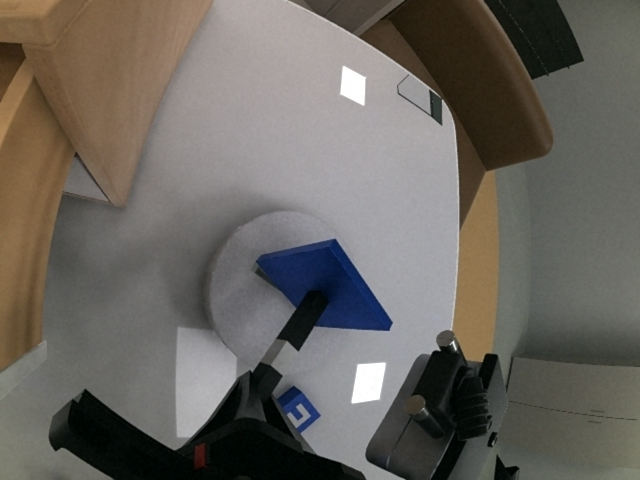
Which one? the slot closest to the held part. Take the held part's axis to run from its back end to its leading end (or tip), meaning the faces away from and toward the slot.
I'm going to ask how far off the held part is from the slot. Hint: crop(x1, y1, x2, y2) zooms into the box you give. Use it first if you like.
crop(140, 210, 380, 450)
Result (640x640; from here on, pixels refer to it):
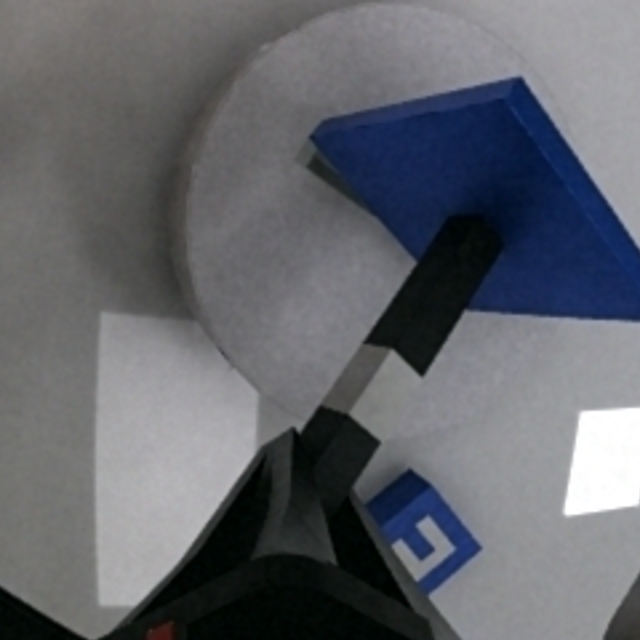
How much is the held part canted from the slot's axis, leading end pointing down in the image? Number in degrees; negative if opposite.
7
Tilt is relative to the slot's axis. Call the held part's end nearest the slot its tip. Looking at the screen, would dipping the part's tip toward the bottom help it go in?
No
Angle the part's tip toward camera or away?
away
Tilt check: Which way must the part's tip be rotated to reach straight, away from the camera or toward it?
The tip must be rotated 12° away from the camera.
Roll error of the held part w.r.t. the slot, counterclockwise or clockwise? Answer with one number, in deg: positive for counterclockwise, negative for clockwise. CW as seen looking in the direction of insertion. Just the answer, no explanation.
-11
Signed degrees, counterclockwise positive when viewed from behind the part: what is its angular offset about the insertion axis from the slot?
-11
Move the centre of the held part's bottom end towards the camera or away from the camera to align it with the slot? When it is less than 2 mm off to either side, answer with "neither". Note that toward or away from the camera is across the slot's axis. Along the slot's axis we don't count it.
away
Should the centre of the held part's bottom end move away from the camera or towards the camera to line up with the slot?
away
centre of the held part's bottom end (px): (395, 221)
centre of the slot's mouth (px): (411, 224)
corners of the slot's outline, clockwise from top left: (322, 142), (504, 273), (492, 296), (305, 167)
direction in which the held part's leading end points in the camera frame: [-0.69, 0.16, 0.70]
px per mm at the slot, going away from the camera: 2.9
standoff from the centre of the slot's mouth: 7 mm
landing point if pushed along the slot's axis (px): (385, 220)
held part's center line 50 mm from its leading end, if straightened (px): (482, 236)
